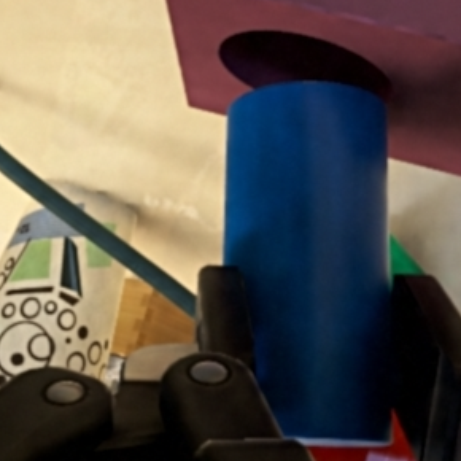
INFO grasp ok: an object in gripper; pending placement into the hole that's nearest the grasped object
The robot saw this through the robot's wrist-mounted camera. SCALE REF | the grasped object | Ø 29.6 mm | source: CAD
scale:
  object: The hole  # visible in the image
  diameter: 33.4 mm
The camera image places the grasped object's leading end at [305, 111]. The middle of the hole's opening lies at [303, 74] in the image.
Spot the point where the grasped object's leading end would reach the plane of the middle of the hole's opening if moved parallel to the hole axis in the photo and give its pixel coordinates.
[314, 81]

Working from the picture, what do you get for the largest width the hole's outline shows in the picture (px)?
179 px

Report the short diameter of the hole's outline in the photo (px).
71 px

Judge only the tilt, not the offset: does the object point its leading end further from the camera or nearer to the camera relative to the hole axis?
further

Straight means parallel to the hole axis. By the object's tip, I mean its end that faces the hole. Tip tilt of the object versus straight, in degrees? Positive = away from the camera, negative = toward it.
+2°

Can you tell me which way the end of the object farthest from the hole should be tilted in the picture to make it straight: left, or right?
Left

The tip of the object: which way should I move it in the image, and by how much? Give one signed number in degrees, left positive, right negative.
-15°

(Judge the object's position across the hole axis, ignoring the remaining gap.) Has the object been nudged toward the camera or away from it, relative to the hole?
Away from it

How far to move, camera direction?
2.0 mm toward the camera.

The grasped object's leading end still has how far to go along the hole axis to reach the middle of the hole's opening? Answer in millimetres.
6.2 mm

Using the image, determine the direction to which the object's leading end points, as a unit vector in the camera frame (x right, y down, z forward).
[0.04, -0.97, 0.24]

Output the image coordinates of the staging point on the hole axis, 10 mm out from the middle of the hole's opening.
[289, 123]

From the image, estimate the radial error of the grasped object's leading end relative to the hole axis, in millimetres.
3.1 mm
